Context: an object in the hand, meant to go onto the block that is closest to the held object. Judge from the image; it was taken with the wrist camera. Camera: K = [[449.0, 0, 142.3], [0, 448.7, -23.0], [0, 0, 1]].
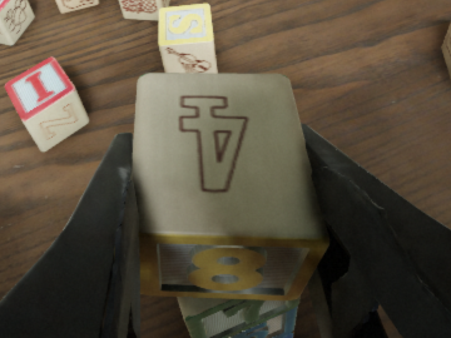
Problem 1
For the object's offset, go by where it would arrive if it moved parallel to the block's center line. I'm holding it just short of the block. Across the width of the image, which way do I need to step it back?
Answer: To the right.

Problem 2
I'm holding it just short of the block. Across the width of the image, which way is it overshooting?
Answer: To the left.

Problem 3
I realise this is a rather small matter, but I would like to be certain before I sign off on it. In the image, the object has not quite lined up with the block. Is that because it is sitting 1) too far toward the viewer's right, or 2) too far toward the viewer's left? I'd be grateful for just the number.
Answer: 2

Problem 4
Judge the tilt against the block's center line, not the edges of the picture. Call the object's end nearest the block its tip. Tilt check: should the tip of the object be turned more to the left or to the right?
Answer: right

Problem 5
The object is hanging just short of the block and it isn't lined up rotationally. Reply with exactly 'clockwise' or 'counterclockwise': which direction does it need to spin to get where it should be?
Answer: counterclockwise

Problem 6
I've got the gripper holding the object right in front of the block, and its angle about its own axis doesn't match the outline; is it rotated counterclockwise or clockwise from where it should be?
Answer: It's rotated 20° clockwise from where it should be.

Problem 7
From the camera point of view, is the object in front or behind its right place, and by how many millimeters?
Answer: In front, 5 mm

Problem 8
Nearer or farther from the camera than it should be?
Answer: nearer

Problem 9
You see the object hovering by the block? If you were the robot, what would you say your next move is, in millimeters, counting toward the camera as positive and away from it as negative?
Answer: -5 mm
